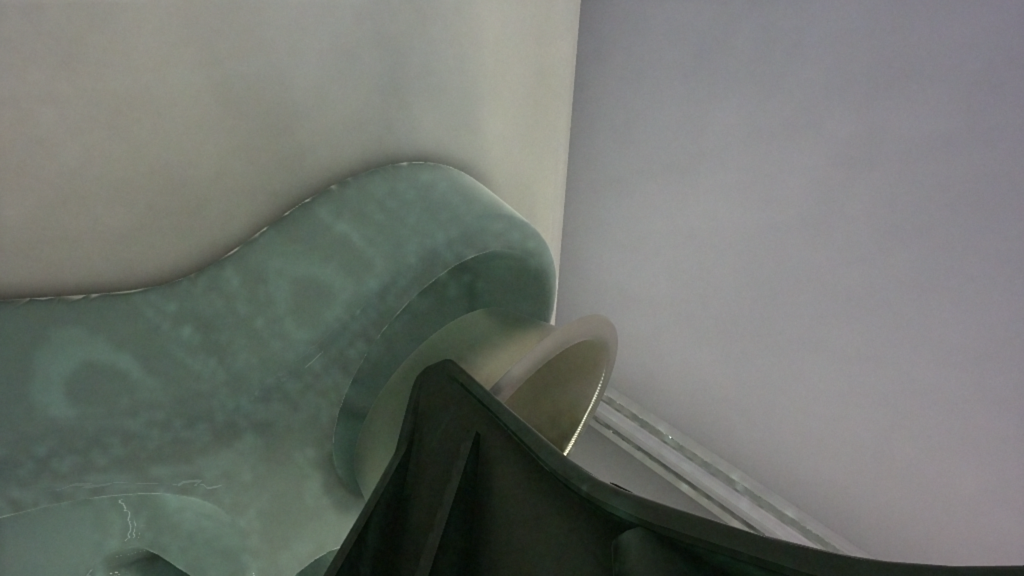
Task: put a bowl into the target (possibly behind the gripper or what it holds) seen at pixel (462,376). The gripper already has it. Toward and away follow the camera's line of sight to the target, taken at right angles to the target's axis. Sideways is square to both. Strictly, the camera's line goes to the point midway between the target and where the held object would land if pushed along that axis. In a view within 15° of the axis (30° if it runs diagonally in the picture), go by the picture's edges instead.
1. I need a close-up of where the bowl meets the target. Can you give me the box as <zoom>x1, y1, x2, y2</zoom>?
<zoom>110, 46, 640, 576</zoom>
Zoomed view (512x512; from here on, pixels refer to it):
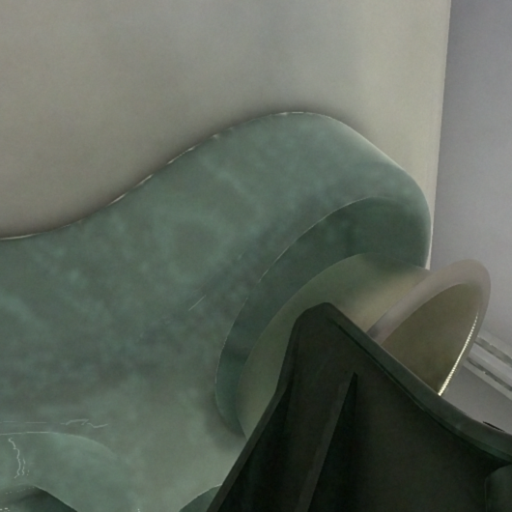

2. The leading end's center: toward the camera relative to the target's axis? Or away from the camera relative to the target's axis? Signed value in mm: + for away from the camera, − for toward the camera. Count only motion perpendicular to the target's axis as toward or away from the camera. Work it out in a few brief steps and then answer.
Leading end at [327, 341], target at [340, 319]
Gap along the axis ≈ 2.3 mm
Pushed straight in, it lands at [323, 338]
Its miss has a component of 0.9 px toward the camera
Scale that way ≈ 1.03 px/mm
Offset = 0.9 / 1.03 = 0.9 mm
Final answer: -0.9

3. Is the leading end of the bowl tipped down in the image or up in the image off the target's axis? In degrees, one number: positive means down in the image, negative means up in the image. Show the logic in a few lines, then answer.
Leading end at [327, 341]
10 mm back along its center line: [342, 354]
If it were straight, that would be at [342, 354]
The difference has a component of 0.5 px down in the image
At about 2.34 px/mm, that's 0.5 / 2.34 = 0.2 mm
Its back end leans asin(0.2 / 10) = 1° that way, so its leading end points up in the image
Final answer: -1

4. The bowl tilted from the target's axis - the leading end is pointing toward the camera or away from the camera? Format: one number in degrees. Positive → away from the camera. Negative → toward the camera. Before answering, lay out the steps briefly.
Leading end at [327, 341]
10 mm back along its center line: [342, 354]
If it were straight, that would be at [342, 354]
The difference has a component of 0.2 px away from the camera
At about 0.97 px/mm, that's 0.2 / 0.97 = 0.2 mm
Its back end leans asin(0.2 / 10) = 1° that way, so its leading end points toward the camera
Final answer: -1
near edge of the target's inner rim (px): [275, 260]
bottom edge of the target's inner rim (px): [247, 435]
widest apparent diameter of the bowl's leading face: 221 px
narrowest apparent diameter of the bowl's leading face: 98 px
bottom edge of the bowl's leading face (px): [254, 429]
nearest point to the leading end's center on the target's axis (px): [343, 321]
